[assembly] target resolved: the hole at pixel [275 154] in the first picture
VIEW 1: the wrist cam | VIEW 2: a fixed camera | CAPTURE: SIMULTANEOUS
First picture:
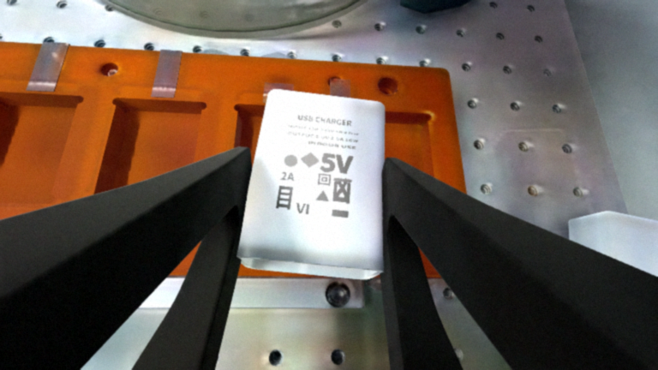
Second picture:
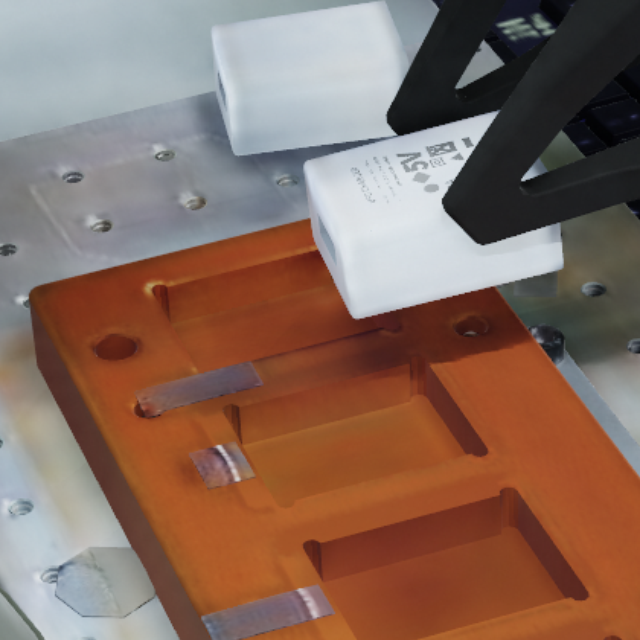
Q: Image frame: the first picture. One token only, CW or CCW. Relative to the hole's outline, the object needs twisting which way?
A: CCW
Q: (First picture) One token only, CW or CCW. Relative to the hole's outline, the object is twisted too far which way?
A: CW
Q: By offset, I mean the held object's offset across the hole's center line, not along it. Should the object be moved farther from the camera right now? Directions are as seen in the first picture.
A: Yes
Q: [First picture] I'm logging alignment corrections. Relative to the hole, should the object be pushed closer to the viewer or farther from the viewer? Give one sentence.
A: It should be pushed farther from the viewer.
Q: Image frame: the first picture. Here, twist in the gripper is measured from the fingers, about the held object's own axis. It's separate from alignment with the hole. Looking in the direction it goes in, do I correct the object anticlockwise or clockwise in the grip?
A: anticlockwise
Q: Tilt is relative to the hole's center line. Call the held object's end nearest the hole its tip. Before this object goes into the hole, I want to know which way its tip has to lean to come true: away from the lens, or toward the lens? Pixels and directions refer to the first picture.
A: Away from the lens
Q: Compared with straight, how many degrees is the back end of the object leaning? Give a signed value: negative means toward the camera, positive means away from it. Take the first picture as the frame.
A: +3°
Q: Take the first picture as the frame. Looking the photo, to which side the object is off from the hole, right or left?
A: Right
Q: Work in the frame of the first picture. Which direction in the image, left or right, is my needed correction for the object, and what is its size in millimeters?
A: Left, 13 mm
